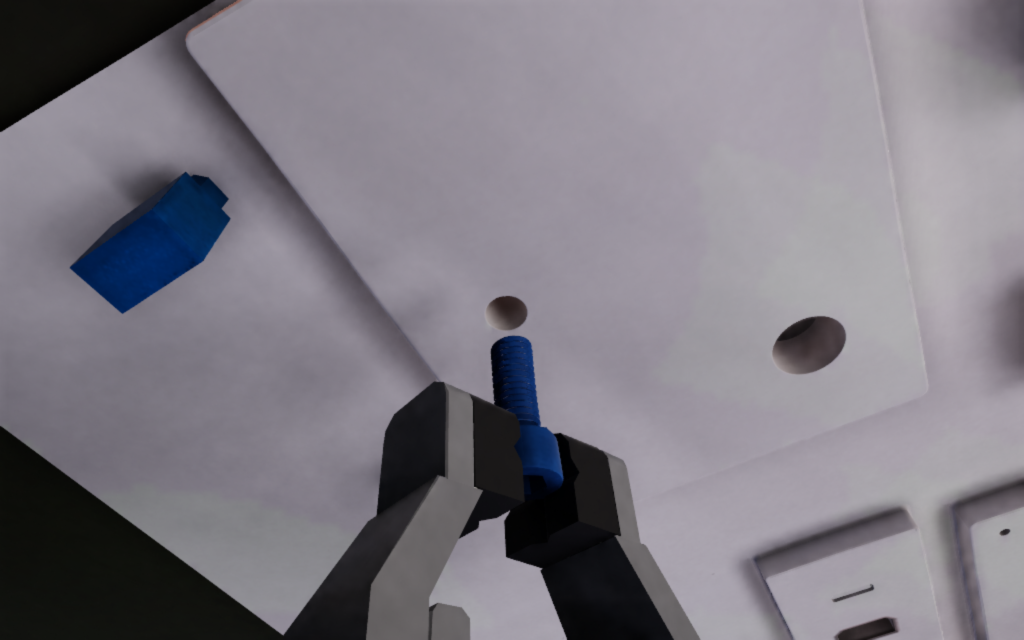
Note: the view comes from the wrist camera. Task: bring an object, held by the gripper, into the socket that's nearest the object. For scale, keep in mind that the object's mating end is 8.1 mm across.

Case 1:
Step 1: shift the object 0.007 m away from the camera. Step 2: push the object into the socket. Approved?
No. Swing the object's tail end 16 degrees toward the camera, pivoting on its leading end. Then make that move, and guide it straight in.
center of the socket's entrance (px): [506, 313]
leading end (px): [511, 348]
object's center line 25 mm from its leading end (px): [522, 469]
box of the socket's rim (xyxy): [485, 296, 526, 330]
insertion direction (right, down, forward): [-0.07, -0.57, 0.82]
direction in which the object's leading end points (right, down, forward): [-0.08, -0.77, 0.63]
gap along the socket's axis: 0.021 m
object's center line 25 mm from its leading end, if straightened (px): [521, 443]
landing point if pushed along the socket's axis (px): [504, 288]
